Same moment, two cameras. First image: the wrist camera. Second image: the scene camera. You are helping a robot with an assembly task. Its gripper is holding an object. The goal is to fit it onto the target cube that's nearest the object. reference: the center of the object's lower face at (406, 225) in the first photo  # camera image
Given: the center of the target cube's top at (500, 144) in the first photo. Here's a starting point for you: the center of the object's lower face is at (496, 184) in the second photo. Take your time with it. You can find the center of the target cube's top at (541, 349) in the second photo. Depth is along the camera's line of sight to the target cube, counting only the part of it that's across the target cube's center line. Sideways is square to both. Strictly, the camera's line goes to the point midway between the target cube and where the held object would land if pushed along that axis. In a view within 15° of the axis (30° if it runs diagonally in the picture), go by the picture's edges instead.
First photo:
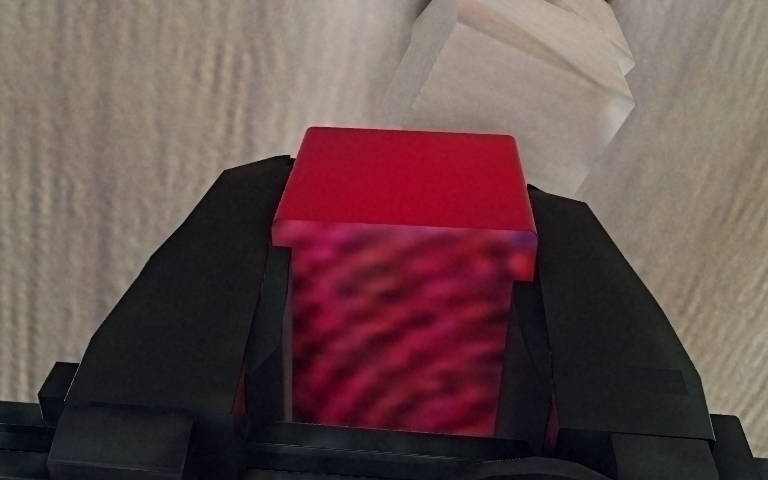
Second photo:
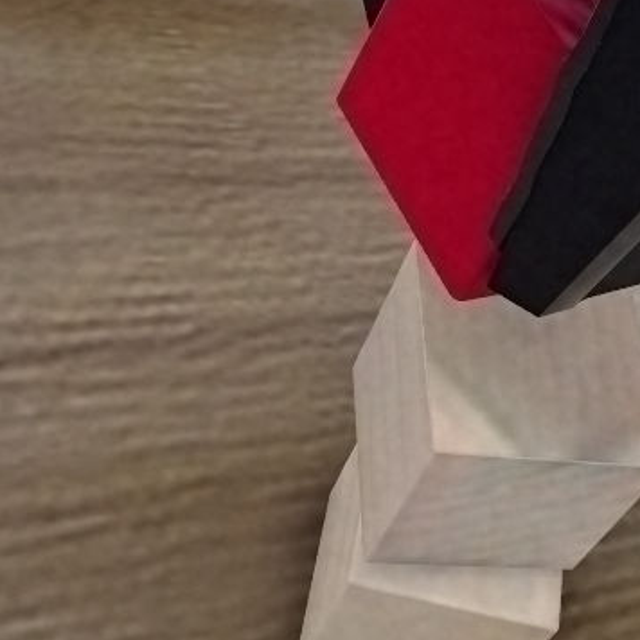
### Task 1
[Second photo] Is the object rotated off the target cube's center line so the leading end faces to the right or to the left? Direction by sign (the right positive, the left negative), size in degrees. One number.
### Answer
-4

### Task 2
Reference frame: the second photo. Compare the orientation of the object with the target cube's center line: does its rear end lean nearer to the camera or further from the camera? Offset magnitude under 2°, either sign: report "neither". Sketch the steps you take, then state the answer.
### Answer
If it were straight, the object would be seen about 47° from end-on
It's seen about 52° from end-on
Its rear end leans 52 - 47 = 5° further from the camera, so its leading end points nearer to the camera
Answer: Further

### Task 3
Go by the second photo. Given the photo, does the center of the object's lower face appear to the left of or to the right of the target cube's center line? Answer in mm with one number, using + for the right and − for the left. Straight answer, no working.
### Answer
-14.2

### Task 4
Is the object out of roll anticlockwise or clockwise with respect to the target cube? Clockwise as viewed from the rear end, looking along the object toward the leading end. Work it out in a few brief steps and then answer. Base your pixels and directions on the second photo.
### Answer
Across its leading end, its midline runs from (438, 92) to (559, 284)
Matched to the target cube, that would run from (480, 97) to (514, 283)
So it's rolled about 23° anticlockwise
Answer: Anticlockwise

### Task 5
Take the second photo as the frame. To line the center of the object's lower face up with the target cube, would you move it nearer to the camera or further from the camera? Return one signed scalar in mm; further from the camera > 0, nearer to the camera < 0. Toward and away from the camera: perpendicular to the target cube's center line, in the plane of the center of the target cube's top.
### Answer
-3.7

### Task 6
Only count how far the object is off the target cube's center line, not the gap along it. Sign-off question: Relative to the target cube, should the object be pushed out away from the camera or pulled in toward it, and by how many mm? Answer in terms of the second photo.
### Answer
In toward the camera, 3.7 mm

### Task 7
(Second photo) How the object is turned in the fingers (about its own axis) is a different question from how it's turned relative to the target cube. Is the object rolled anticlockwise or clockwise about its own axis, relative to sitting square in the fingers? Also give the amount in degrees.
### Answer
2° anticlockwise
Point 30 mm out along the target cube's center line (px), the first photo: (515, 257)
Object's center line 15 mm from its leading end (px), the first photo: (403, 278)
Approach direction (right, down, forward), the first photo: [0.05, -0.56, 0.83]
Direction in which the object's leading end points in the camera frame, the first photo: [0.05, -0.46, 0.89]
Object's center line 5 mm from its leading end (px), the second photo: (516, 154)
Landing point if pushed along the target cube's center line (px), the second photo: (451, 268)
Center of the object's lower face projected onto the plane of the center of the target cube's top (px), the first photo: (409, 171)
